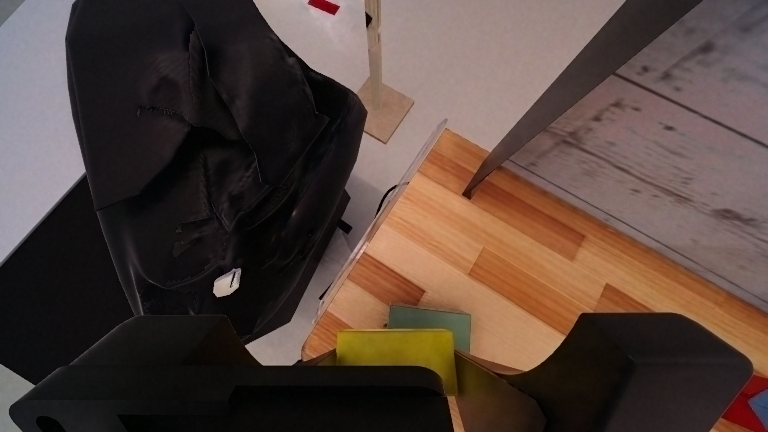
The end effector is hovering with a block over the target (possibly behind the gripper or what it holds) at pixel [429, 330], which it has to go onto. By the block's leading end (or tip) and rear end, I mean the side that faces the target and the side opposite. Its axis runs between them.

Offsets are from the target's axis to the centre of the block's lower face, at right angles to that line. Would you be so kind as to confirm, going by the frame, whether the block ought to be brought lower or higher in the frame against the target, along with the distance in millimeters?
Higher, 6.5 mm

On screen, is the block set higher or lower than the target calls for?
lower

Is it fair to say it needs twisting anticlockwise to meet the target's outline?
No

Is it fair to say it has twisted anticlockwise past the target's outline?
Yes

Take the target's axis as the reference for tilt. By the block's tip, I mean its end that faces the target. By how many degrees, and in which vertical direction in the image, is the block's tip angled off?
9° down

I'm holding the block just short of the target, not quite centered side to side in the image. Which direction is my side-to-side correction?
Rightward.

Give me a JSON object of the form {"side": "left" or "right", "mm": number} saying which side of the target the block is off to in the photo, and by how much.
{"side": "left", "mm": 26.5}

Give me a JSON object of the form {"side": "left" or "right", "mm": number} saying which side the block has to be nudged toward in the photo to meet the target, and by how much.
{"side": "right", "mm": 26.5}
